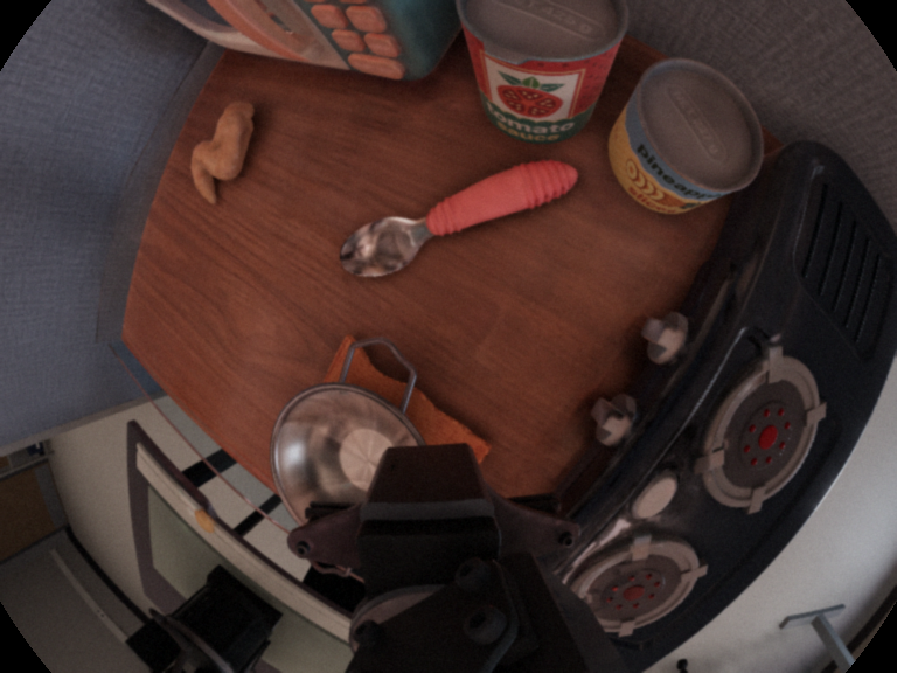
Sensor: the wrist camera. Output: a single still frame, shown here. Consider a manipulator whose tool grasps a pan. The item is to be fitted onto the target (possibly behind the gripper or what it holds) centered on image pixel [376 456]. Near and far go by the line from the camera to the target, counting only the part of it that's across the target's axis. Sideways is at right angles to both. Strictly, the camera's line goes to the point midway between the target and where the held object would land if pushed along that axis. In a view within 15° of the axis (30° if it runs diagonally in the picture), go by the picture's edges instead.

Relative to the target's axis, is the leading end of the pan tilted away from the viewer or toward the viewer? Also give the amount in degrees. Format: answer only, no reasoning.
Away, 5°

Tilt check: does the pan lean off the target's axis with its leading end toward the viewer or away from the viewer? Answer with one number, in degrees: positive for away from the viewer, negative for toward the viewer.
+5

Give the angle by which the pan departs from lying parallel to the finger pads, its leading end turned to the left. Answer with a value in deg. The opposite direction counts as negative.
-16

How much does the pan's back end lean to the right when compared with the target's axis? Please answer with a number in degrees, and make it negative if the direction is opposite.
-7

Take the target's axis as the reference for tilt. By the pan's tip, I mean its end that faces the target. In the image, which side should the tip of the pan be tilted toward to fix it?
Left
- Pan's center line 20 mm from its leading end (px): [353, 472]
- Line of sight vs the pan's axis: 32°
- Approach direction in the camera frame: [0.19, -0.14, 0.97]
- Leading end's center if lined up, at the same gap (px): [371, 463]
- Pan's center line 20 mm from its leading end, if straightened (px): [355, 477]
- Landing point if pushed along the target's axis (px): [375, 454]
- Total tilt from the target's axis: 8°
